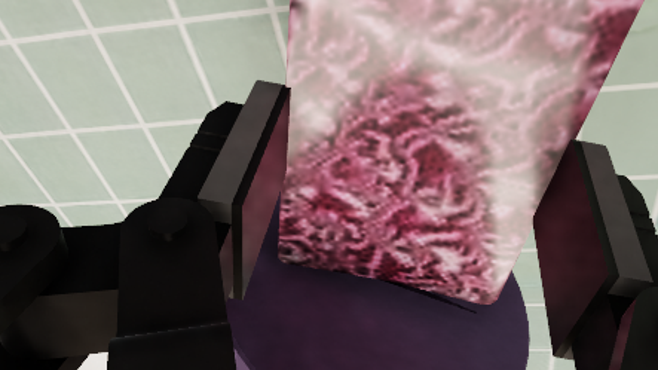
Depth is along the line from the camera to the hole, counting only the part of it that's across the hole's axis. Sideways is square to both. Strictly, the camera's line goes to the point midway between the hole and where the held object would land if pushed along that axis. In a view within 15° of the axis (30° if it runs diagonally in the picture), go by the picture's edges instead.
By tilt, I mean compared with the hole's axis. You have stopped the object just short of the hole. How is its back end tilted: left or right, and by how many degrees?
Left, 13°

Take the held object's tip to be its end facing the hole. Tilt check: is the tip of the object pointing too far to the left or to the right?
right

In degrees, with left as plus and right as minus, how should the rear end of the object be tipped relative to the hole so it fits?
-13°

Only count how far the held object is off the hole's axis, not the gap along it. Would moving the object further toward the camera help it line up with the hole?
No

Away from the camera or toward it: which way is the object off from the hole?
toward
